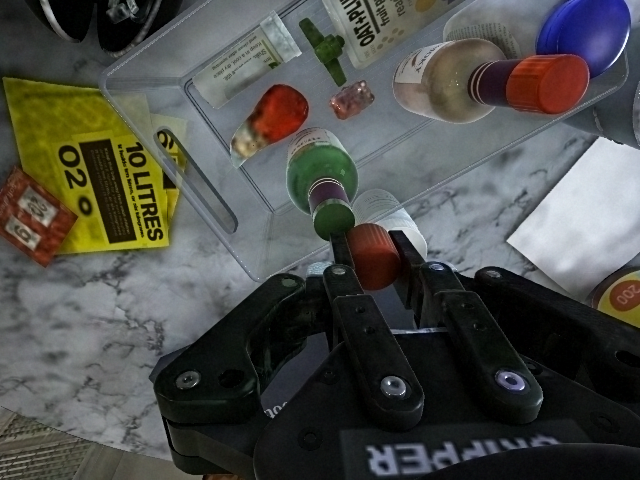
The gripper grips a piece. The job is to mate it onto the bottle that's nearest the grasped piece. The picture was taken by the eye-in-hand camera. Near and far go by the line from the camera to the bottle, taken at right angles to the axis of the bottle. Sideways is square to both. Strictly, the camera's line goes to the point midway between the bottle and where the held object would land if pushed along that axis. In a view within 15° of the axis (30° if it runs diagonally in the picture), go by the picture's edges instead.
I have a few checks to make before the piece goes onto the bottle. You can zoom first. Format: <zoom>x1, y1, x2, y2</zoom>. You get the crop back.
<zoom>290, 150, 470, 330</zoom>
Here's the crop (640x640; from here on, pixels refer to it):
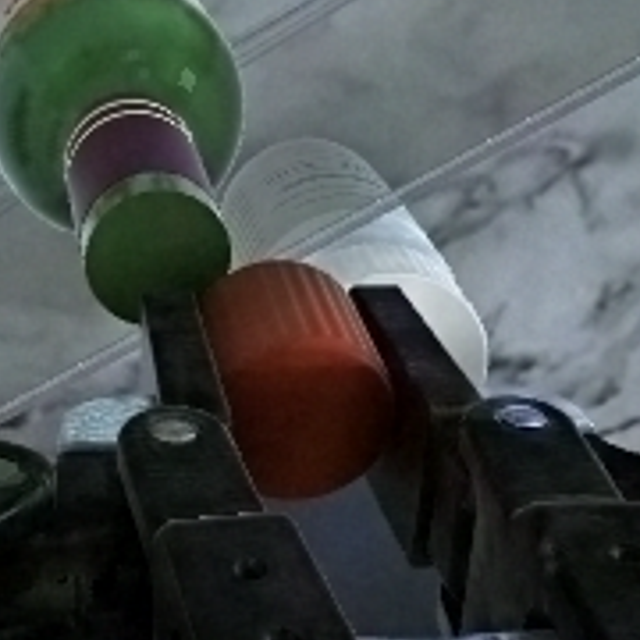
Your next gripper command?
Tilt the piece's rear end 3 deg to the near side, pivoting on its leading end. Shift the piece 10.8 mm left and 12.9 mm to the near side. Then guide it straight on.
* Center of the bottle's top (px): [158, 260]
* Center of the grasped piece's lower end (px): [270, 338]
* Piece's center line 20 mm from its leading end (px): [299, 418]
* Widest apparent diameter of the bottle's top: 149 px
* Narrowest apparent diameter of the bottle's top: 136 px
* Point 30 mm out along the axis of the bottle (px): [186, 357]
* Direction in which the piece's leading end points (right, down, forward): [-0.06, -0.47, 0.88]
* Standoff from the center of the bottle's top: 8.5 mm
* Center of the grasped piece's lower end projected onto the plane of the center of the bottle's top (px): [259, 312]
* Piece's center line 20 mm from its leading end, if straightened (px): [302, 410]
